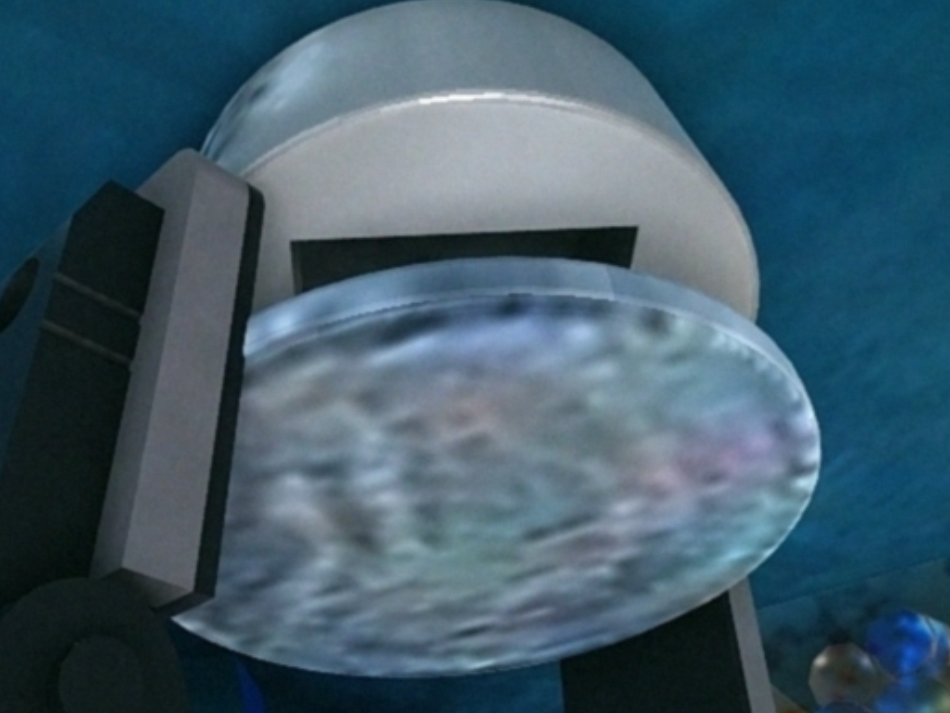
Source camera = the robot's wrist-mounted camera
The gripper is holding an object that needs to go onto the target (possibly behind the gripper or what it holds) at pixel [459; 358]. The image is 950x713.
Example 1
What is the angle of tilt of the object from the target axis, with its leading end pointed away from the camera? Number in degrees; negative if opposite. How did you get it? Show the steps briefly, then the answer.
If it were straight, the object would be seen about 53° from end-on
It's seen about 58° from end-on
Its back end leans 58 - 53 = 5° farther from the camera, so its leading end points closer to the camera
Answer: -5

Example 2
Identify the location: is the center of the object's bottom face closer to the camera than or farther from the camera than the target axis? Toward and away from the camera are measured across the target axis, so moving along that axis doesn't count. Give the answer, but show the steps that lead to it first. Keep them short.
Leading end at [460, 491], target at [459, 358]
Gap along the axis ≈ 12.2 mm
Pushed straight on, it lands at [446, 397]
Its miss has a component of 37.3 px farther from the camera
Scale that way ≈ 6.74 px/mm
Offset = 37.3 / 6.74 = 5.5 mm
Answer: farther
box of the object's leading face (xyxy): [113, 249, 803, 639]
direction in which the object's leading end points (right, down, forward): [-0.07, -0.74, 0.67]
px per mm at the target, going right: 9.9
